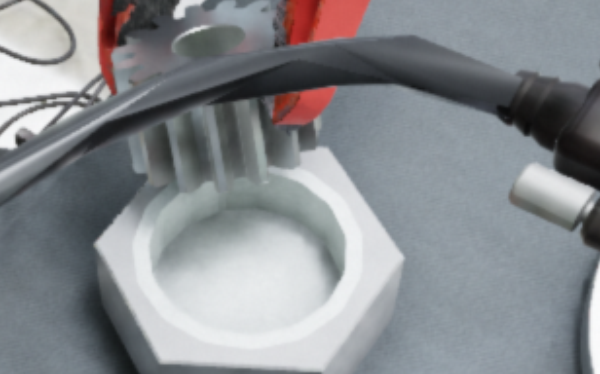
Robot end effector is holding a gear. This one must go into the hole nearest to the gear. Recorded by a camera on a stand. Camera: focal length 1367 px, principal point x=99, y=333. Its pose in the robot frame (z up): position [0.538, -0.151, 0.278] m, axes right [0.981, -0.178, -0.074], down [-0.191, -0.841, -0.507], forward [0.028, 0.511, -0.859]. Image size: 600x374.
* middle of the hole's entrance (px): x=247, y=249
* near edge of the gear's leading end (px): x=217, y=194
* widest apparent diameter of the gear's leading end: 192 px
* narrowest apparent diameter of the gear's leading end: 90 px
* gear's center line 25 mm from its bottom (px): x=208, y=41
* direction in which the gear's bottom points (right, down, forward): [0.20, 0.80, 0.57]
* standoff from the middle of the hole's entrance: 0.0112 m
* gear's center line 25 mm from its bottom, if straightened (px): x=226, y=69
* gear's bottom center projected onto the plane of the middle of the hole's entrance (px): x=225, y=175
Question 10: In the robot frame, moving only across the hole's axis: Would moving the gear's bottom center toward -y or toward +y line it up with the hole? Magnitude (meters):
-y, 0.0207 m
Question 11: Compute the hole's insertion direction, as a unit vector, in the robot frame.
[0.00, 0.00, -1.00]
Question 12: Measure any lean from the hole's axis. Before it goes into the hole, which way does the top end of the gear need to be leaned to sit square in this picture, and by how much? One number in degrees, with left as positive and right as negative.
-9.2°
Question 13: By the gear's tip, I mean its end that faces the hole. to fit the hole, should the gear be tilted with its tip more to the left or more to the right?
left
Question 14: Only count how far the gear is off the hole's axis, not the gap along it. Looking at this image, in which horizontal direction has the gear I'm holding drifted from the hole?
To the left.
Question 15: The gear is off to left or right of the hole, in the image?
Left
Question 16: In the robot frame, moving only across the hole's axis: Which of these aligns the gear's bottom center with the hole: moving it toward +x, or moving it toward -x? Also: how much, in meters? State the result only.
+x, 0.0001 m
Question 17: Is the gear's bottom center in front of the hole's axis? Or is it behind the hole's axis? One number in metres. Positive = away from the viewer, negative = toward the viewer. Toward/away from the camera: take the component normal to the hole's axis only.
0.0201
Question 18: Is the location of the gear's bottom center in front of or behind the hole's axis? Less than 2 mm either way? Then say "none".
behind
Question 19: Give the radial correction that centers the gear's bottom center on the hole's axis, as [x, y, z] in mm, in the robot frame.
[0.1, -20.7, 0.0]
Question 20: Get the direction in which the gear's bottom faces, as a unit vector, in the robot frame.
[0.06, -0.42, -0.91]
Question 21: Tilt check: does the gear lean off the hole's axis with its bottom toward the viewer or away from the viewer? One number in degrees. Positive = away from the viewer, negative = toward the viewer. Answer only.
-23.3
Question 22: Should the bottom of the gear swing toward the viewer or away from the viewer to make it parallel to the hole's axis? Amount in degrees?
away, 23.3°
